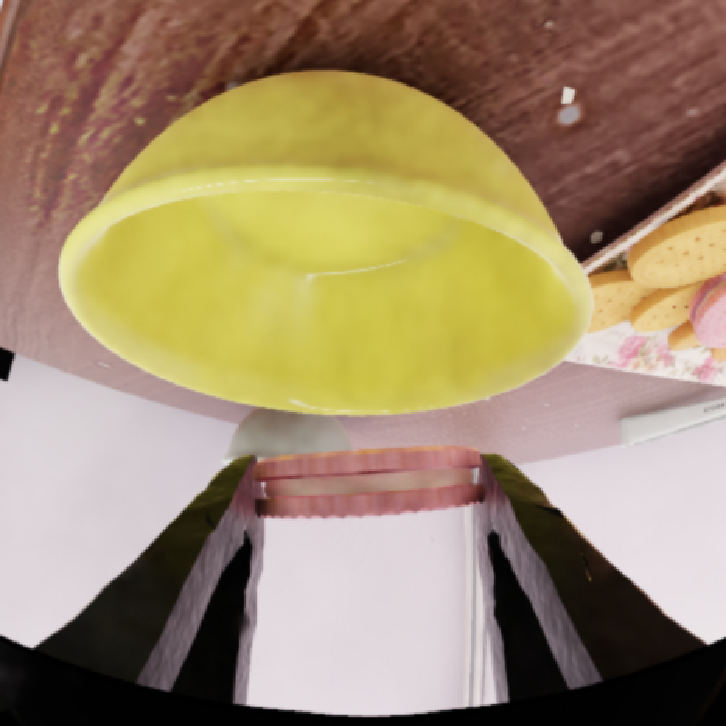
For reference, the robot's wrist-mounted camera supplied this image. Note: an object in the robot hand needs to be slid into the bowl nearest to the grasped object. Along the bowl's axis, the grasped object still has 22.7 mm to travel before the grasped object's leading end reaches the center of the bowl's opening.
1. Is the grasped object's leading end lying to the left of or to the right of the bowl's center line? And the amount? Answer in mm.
right, 10.9 mm
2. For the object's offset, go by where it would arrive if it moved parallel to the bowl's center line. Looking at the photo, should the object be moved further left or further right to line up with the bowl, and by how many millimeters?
Further left, 10.9 mm
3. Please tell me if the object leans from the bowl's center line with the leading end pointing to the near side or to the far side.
near side
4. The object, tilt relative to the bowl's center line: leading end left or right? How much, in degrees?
left, 5°
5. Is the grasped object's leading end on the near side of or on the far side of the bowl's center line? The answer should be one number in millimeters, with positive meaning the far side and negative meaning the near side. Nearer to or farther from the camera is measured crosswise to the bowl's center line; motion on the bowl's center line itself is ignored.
2.5
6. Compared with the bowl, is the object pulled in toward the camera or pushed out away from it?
Pushed out
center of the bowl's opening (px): [320, 355]
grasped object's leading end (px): [367, 460]
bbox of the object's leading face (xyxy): [254, 444, 479, 469]
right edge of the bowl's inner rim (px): [557, 360]
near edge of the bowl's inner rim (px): [308, 193]
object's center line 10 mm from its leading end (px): [370, 506]
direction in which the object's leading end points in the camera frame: [-0.07, -0.86, 0.50]
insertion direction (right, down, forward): [0.02, -0.84, 0.55]
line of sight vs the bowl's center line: 70°
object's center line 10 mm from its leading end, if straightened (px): [365, 506]
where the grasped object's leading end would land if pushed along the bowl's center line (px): [369, 361]
